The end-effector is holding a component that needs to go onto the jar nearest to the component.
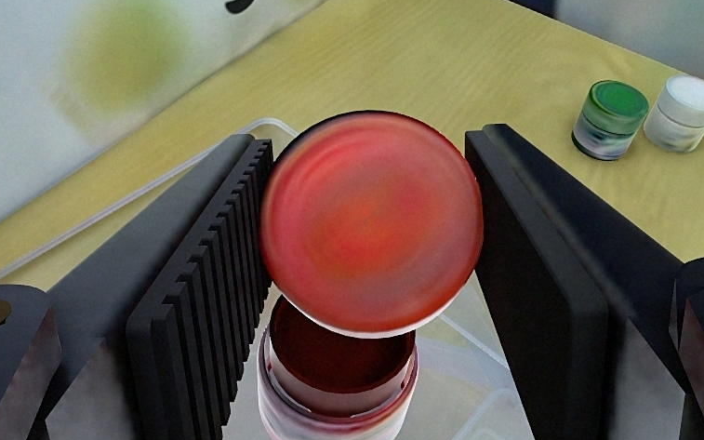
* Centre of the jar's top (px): (343,326)
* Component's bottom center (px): (371,232)
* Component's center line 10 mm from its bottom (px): (370,218)
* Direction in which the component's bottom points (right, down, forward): [0.01, 0.23, 0.97]
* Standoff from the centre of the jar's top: 27.7 mm
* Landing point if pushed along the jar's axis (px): (356,325)

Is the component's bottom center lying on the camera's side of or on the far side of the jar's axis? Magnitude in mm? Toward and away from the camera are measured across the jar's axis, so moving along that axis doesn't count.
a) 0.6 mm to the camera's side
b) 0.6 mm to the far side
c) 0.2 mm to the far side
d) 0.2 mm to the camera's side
b

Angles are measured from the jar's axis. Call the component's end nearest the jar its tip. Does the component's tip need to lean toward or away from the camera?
It needs to lean toward the camera.

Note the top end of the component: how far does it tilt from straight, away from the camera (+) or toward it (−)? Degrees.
-29.6°

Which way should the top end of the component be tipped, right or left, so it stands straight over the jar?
It should be tipped right.

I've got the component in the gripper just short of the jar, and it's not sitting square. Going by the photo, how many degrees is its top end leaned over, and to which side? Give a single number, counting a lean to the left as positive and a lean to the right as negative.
3.7°
